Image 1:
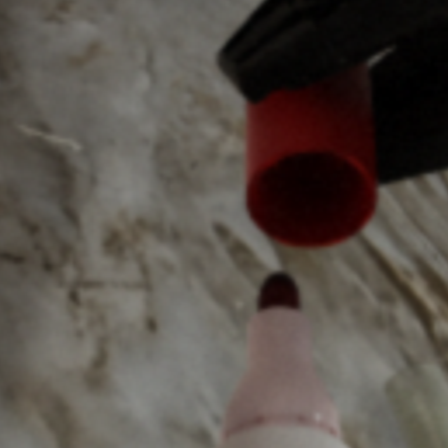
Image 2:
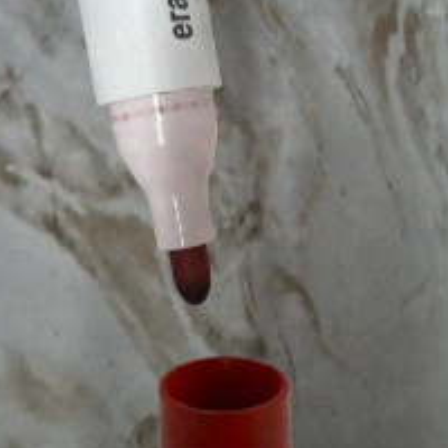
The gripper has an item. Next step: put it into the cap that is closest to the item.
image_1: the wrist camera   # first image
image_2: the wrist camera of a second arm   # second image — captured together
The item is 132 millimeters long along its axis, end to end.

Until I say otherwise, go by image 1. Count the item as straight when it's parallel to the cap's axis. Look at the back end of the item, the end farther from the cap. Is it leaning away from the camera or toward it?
Away
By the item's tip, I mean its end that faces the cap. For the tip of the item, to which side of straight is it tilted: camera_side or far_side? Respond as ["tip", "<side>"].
["tip", "camera_side"]
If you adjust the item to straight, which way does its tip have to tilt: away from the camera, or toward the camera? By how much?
Away from the camera, 10.4 degrees
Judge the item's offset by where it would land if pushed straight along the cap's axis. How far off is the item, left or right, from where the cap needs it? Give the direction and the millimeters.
4.0 mm left
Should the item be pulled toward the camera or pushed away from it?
pulled
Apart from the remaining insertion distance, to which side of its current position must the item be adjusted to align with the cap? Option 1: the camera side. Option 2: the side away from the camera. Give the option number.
1
